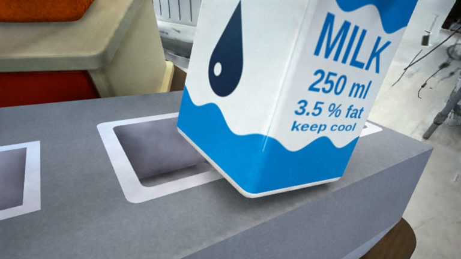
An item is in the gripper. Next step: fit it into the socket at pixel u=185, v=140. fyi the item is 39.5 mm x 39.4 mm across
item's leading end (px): [255, 157]
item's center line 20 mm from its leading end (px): [274, 96]
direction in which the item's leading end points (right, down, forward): [-0.25, 0.92, 0.31]
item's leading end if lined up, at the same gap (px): [185, 125]
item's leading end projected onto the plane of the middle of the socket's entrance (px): [252, 173]
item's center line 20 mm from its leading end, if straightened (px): [263, 96]
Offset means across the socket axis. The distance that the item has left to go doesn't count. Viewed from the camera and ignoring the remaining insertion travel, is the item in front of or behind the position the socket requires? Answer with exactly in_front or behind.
in_front
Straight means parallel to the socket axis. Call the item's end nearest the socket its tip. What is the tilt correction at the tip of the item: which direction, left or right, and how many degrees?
Right, 10°
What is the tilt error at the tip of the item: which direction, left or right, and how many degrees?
Left, 10°
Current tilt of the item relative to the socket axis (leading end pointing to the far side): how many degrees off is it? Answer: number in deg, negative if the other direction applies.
-6
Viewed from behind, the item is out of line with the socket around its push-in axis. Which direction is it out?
Counterclockwise
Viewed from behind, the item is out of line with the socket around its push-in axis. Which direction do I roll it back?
Clockwise
